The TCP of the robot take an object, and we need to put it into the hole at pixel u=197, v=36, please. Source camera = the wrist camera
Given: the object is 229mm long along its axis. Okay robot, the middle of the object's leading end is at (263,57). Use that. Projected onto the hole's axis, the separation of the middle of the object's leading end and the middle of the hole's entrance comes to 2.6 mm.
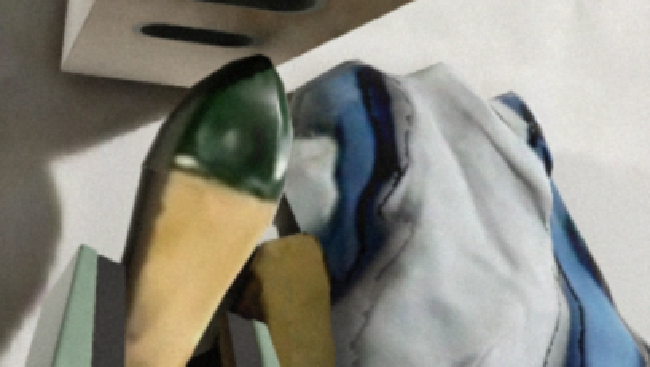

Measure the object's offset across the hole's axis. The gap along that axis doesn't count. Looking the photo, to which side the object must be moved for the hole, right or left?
Left

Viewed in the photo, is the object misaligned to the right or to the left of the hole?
Right

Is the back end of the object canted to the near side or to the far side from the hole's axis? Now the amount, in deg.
5° to the near side

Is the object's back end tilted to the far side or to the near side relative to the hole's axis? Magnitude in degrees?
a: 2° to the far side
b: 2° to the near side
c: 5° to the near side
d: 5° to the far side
c

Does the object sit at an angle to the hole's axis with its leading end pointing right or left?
Right

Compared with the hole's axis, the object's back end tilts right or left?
Left

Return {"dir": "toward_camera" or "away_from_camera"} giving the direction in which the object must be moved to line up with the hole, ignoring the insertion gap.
{"dir": "toward_camera"}
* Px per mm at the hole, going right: 3.8
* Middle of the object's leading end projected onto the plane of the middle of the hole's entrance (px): (264,48)
